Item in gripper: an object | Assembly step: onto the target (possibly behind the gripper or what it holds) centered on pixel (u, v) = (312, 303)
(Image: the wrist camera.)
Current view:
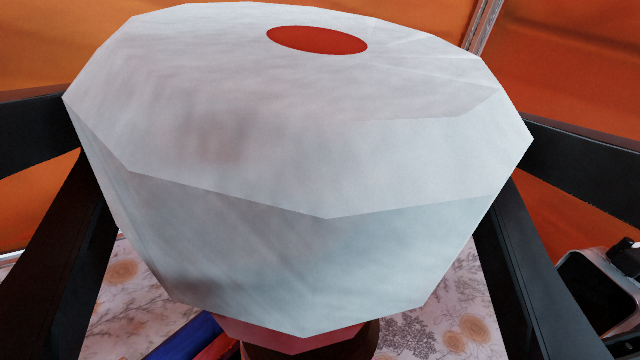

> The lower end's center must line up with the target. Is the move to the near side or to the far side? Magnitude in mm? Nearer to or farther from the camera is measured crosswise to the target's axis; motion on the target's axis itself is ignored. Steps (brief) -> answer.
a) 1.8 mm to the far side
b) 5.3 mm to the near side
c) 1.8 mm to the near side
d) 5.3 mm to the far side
Lower end at (294, 251), target at (312, 303)
Gap along the axis ≈ 17.3 mm
Pushed straight on, it lands at (290, 285)
Its miss has a component of 14.6 px to the far side
Scale that way ≈ 2.77 px/mm
Offset = 14.6 / 2.77 = 5.3 mm
Answer: b
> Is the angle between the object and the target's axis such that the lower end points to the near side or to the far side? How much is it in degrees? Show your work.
Lower end at (294, 251)
50 mm back along its center line: (311, 92)
If it were straight, that would be at (314, 90)
The difference has a component of 2.3 px to the near side
At about 1.88 px/mm, that's 2.3 / 1.88 = 1.2 mm
Its upper end leans asin(1.2 / 50) = 1° that way, so its lower end points to the far side
Answer: 1° to the far side
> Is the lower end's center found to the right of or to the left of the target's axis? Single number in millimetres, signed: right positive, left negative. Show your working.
Lower end at (294, 251), target at (312, 303)
Gap along the axis ≈ 17.3 mm
Pushed straight on, it lands at (290, 285)
Its miss has a component of 25.0 px left
Scale that way ≈ 3.06 px/mm
Offset = 25.0 / 3.06 = 8.2 mm
Answer: -8.2
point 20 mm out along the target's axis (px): (320, 264)
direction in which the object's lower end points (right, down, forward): [-0.12, 0.78, 0.62]
